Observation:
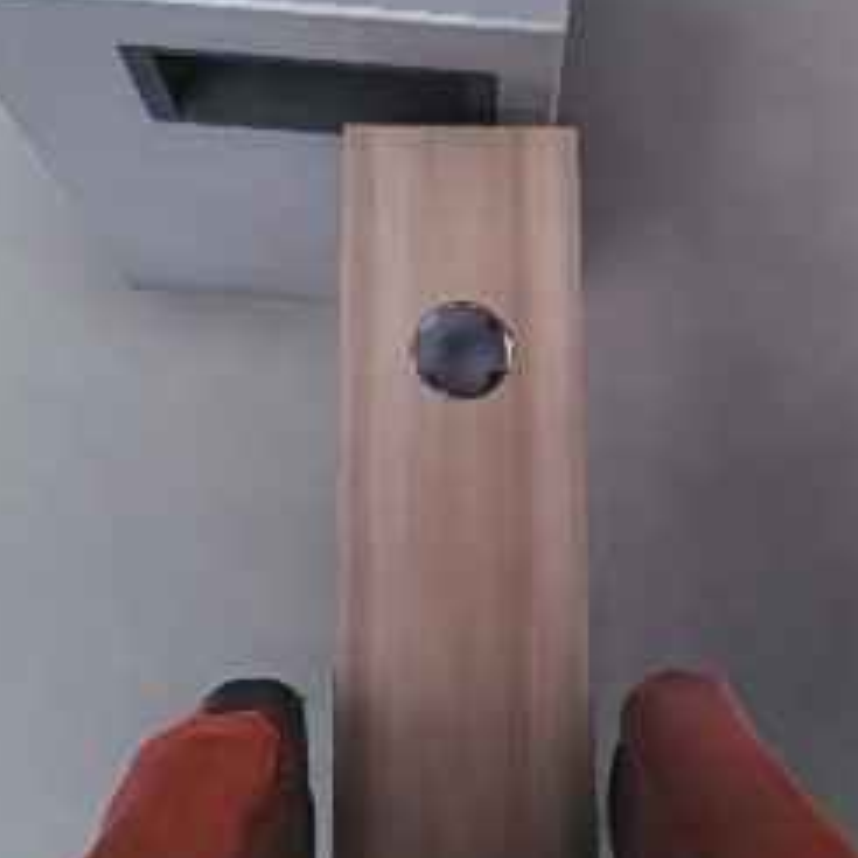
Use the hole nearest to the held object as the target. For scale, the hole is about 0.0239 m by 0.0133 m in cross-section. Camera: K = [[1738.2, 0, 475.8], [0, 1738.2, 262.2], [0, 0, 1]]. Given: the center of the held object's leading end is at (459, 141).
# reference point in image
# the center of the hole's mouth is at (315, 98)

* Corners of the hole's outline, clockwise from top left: (151, 53), (464, 77), (464, 139), (179, 116)
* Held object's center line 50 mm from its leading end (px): (464, 805)
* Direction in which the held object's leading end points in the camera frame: [-0.01, -0.95, 0.30]
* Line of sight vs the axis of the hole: 69 deg
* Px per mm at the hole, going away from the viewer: 4.6
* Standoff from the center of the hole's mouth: 2.9 mm
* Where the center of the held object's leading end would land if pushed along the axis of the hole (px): (462, 107)
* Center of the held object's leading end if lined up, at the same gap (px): (311, 131)
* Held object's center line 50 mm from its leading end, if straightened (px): (398, 803)
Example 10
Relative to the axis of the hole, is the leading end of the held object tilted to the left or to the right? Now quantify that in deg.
Left, 5 deg
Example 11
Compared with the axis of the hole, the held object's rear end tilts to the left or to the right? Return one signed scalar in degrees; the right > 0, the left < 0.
5
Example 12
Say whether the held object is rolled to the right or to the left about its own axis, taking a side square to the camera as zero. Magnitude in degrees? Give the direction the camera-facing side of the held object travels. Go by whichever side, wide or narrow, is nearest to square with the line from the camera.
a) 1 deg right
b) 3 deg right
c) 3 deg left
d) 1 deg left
b
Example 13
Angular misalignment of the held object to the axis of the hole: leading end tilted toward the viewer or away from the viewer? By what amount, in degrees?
Away, 1 deg
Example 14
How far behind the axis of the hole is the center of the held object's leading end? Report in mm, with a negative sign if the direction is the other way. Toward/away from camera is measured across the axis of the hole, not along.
-1.5
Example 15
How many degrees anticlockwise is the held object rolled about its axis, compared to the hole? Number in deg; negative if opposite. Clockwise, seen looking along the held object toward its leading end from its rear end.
-3
